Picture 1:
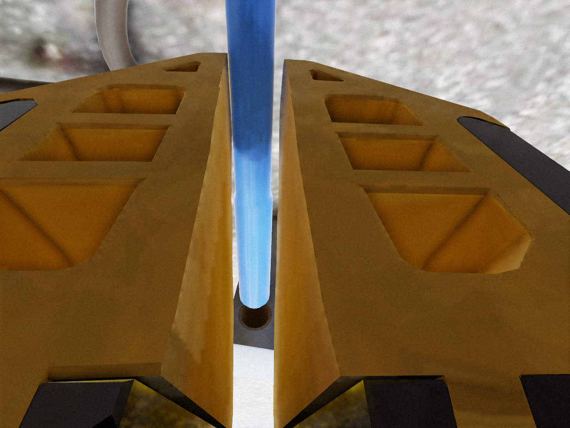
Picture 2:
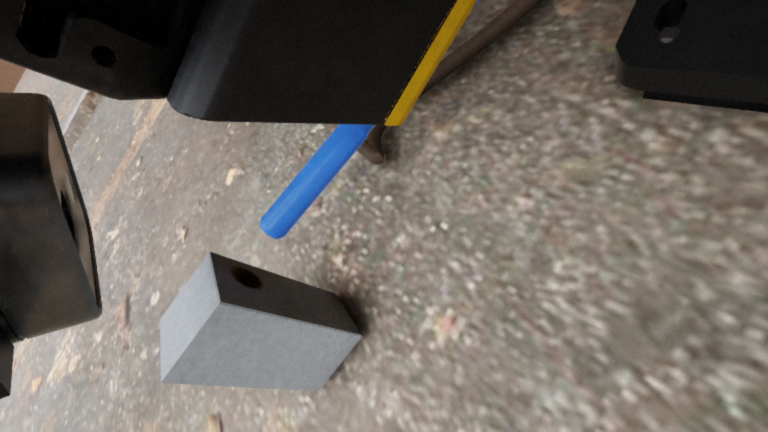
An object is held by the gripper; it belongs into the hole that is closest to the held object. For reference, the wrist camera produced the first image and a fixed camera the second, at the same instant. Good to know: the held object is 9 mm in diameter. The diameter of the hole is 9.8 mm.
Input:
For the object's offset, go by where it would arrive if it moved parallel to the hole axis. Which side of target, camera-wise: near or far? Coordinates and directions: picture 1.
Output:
Near.
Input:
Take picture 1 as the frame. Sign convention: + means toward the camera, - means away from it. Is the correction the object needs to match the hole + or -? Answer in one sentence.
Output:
The correction is -.
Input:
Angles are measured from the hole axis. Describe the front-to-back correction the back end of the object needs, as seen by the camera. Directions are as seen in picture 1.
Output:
Leaning toward the camera
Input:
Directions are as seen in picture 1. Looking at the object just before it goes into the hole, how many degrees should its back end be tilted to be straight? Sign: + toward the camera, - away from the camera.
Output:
+3.8°
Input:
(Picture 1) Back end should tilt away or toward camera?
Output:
toward
